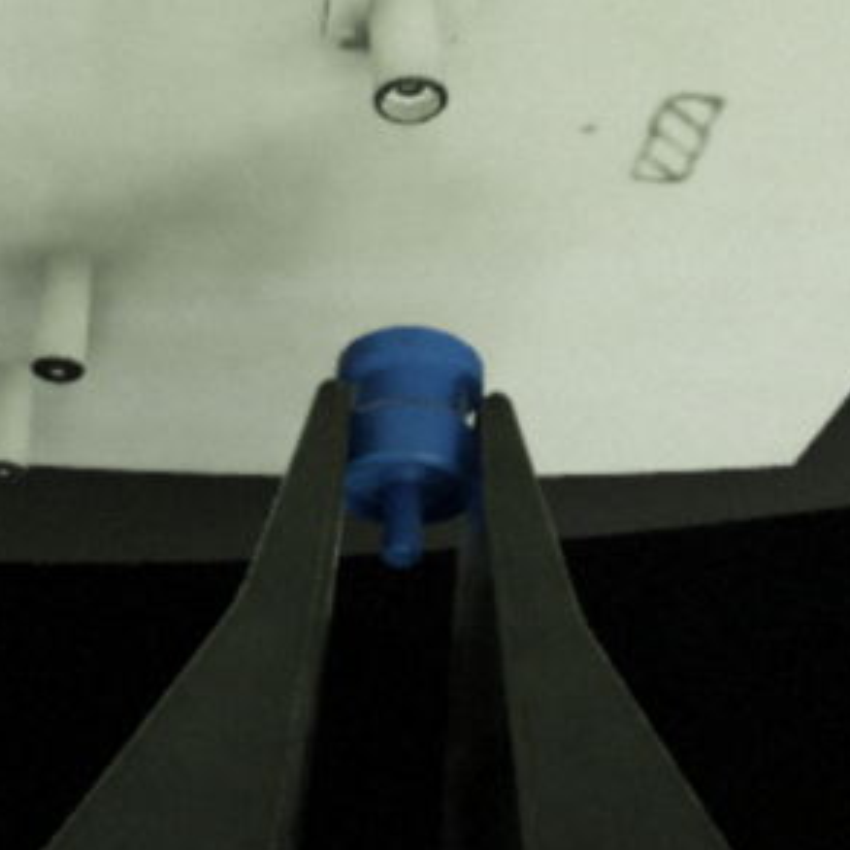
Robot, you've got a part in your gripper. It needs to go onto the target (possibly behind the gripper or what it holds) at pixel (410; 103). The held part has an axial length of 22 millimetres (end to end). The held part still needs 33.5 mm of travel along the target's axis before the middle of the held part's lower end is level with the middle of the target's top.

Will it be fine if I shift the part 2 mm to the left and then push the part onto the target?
Not yet. That move goes the wrong way. Tilt the part's rear end 5° to the right and 9° away from the viewer, pivoting on its leading end. Shift the part 2 mm to the right. Then guide it straight on.
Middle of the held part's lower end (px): (410, 367)
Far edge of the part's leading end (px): (412, 408)
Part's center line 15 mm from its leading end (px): (404, 493)
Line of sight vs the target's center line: 52°
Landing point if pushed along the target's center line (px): (391, 102)
